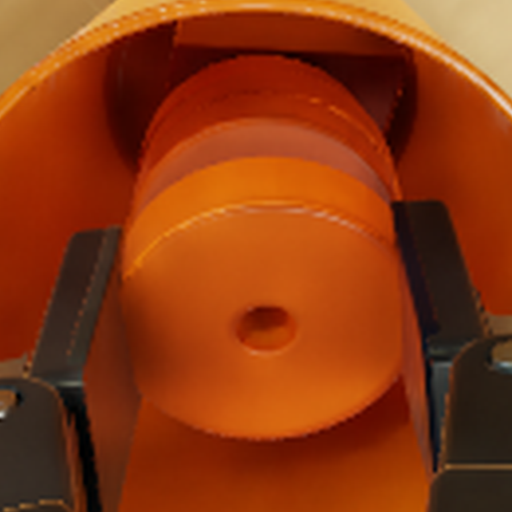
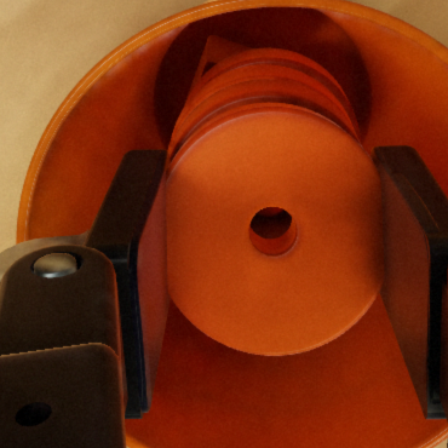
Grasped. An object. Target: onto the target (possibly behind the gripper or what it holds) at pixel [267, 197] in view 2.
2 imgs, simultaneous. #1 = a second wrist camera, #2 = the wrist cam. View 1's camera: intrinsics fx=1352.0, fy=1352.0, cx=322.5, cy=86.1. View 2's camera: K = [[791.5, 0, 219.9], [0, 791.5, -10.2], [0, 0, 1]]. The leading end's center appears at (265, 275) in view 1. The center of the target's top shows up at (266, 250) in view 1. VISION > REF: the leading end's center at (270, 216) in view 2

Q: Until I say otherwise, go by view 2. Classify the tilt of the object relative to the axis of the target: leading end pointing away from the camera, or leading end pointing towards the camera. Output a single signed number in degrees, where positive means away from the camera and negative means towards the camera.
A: 12
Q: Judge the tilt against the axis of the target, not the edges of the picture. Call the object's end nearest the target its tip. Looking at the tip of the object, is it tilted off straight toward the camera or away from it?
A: Away
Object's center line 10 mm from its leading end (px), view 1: (267, 329)
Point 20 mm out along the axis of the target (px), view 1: (266, 326)
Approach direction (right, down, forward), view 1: [-0.04, -0.33, 0.94]
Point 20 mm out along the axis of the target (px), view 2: (273, 252)
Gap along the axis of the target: 7 mm
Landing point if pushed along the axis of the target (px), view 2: (268, 197)
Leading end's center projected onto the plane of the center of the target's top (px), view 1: (265, 249)
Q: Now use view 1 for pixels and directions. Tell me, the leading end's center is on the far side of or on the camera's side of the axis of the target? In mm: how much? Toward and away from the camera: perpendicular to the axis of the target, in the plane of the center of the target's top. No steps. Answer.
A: 0 mm
